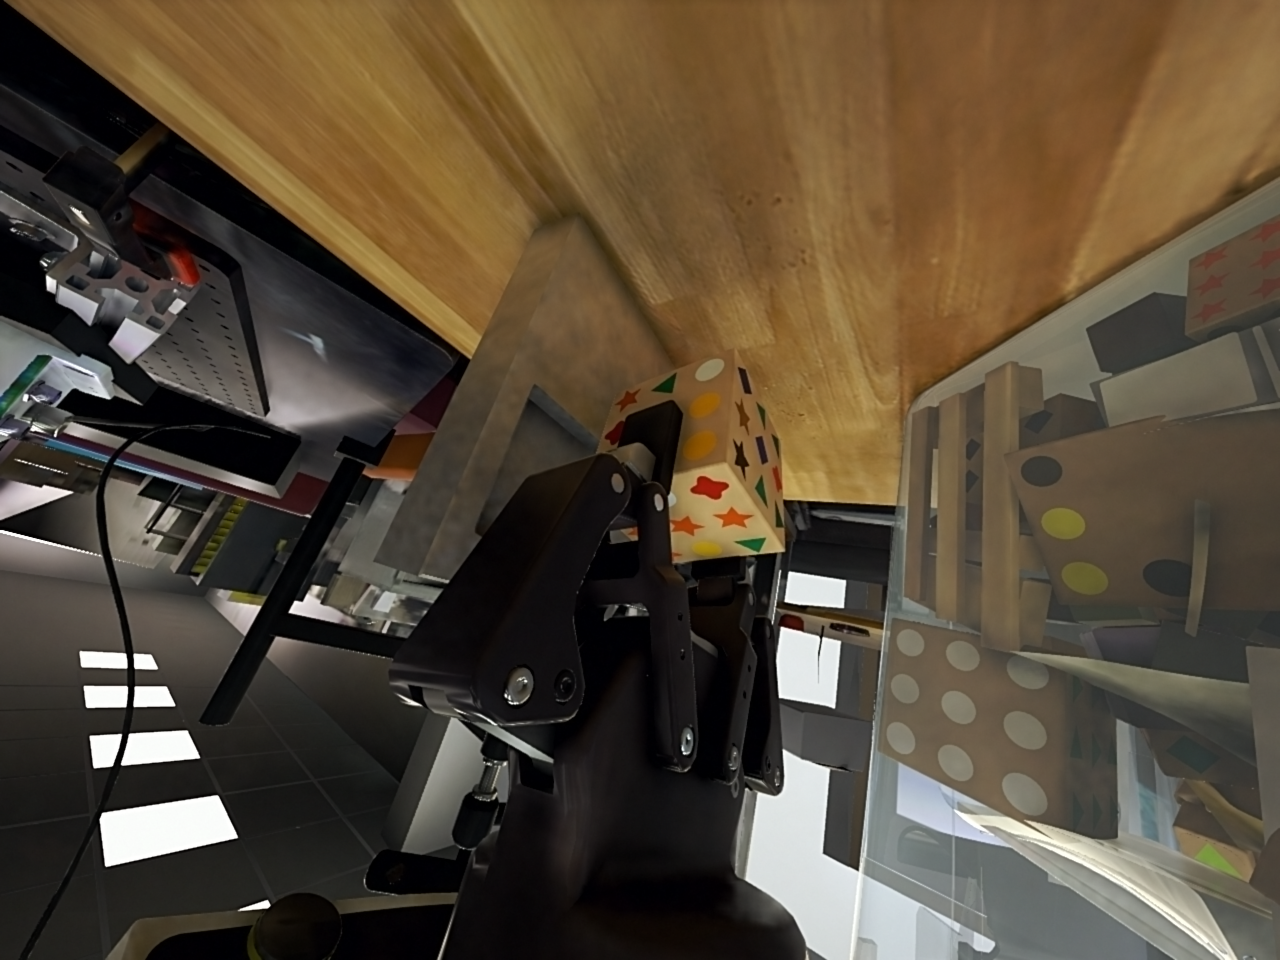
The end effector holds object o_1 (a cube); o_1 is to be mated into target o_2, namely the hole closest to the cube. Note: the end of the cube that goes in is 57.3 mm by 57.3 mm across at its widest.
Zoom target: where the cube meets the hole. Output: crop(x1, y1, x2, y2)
crop(380, 210, 820, 650)
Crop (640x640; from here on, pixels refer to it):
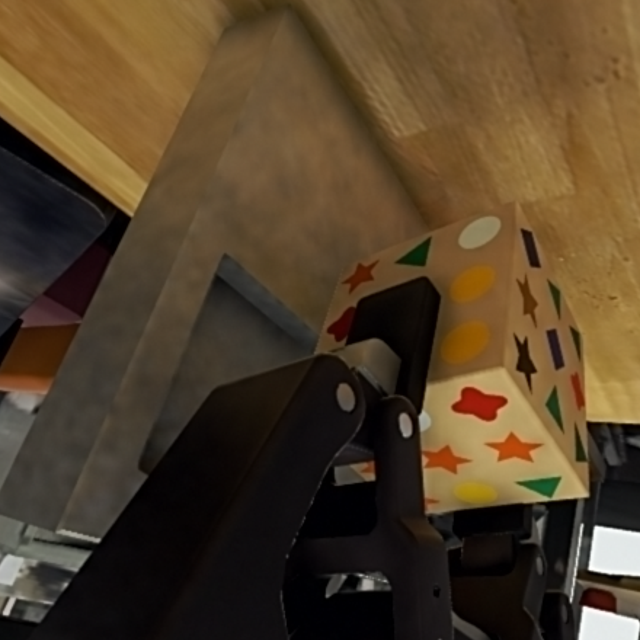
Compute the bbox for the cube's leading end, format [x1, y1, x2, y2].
[289, 267, 427, 516]
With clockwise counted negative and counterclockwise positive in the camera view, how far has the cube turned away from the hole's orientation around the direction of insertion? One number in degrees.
-12°
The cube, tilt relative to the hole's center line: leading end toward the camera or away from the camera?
away
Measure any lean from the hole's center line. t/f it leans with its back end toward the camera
true
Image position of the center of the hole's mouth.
[259, 401]
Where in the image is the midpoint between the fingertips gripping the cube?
[456, 360]
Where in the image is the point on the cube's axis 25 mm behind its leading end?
[443, 375]
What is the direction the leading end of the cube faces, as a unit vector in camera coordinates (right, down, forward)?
[-0.83, 0.19, 0.53]
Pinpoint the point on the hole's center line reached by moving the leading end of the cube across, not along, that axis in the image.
[320, 406]
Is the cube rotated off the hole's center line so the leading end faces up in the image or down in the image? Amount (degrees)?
14 degrees down
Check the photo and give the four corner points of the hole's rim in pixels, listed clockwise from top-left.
[224, 250], [341, 356], [288, 529], [133, 470]
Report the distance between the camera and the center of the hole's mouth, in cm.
17.1 cm
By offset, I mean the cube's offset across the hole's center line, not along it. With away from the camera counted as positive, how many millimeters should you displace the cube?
-25.7 mm
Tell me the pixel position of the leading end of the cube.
[371, 392]
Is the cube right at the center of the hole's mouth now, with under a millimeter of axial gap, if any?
no
